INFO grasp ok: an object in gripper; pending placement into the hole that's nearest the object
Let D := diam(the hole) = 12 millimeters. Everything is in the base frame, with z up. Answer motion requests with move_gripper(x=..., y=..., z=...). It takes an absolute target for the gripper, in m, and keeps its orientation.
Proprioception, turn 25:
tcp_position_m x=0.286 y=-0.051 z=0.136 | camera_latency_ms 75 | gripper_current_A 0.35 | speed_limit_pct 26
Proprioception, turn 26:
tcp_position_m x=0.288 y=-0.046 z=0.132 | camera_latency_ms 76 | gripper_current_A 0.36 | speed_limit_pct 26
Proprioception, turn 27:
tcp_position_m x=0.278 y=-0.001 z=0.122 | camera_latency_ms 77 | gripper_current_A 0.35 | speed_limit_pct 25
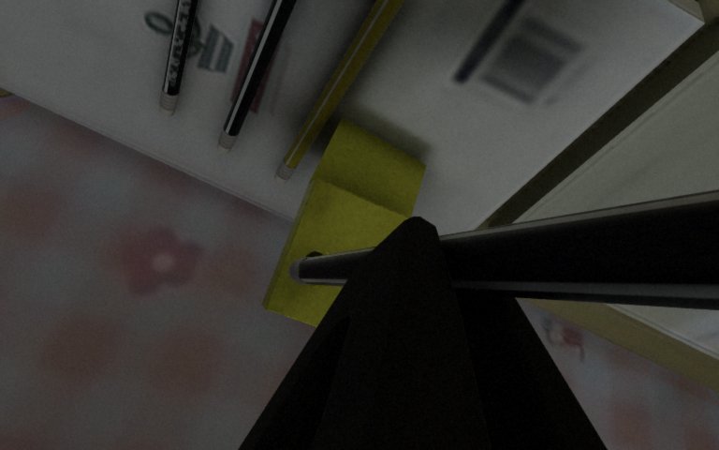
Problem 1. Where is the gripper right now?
x=0.278 y=-0.001 z=0.122

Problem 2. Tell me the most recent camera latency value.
77 ms
